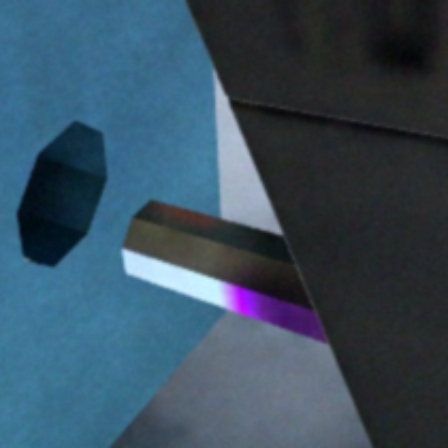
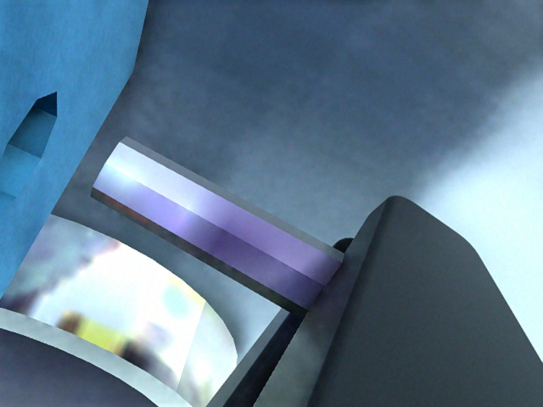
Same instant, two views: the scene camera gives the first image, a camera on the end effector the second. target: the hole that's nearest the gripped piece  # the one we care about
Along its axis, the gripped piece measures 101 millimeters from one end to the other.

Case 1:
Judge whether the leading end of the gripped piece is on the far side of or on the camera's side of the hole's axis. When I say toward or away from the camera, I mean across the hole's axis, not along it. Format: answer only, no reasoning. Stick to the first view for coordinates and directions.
far side
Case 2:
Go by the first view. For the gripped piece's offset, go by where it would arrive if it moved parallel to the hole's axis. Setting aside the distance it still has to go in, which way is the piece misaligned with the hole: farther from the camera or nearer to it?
Farther
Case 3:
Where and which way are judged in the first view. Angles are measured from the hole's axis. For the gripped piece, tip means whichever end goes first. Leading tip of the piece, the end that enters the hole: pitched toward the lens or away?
Away
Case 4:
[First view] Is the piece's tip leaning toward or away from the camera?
It's leaning away from the camera.
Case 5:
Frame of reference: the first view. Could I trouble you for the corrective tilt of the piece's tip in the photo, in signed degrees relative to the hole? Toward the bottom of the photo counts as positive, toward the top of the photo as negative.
-2°
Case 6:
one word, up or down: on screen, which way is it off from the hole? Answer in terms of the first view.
down
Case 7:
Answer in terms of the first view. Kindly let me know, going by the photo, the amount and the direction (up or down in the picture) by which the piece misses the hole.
Down, 1.0 mm
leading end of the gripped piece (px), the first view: (146, 238)
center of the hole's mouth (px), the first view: (63, 195)
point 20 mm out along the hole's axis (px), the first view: (318, 283)
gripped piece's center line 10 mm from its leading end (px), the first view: (269, 277)
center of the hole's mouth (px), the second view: (26, 152)
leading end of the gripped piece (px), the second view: (108, 166)
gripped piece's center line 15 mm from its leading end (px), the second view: (258, 249)
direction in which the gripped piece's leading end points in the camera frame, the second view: [-0.85, -0.49, -0.19]
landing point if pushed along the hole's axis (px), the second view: (37, 133)
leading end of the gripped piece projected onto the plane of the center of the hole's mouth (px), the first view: (69, 211)
